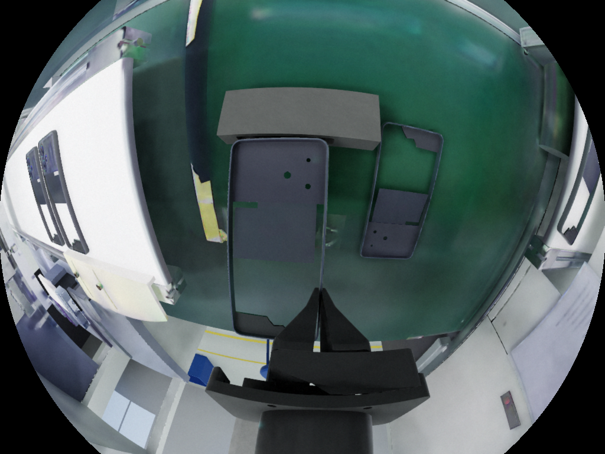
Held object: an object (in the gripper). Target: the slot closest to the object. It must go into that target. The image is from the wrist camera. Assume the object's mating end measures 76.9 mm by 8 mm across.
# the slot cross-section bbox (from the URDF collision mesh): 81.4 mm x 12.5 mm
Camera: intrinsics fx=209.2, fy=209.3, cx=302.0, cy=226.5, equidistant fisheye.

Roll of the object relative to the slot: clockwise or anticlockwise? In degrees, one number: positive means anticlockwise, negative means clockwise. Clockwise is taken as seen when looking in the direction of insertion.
1
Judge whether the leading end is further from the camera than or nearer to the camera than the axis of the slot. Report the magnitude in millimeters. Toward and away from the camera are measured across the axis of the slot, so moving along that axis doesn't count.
Can't tell exactly from this view: probably between 14.0 mm nearer and 4.0 mm nearer. A closer look or another angle would help.
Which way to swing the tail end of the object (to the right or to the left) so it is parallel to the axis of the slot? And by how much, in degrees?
left, 2 degrees
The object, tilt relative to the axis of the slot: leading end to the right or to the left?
left
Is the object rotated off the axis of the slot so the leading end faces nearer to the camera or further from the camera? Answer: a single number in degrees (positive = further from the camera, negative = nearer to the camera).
-2
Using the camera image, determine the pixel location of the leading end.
(279,138)
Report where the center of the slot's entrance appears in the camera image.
(284,138)
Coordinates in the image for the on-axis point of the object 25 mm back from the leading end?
(277,169)
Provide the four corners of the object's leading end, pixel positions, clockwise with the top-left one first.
(236,138), (324,137), (323,141), (239,141)
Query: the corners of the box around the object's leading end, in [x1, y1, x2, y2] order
[236, 137, 324, 141]
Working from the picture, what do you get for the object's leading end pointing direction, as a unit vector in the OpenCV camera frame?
[0.04, -1.00, -0.08]
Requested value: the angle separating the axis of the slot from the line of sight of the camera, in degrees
68 degrees
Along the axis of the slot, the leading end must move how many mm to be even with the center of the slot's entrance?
4.2 mm
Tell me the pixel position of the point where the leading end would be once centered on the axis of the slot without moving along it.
(283,143)
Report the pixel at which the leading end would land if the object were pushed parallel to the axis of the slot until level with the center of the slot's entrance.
(279,133)
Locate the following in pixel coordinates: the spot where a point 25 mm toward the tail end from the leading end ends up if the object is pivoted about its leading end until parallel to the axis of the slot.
(276,169)
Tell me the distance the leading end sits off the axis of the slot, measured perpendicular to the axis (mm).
10.9 mm
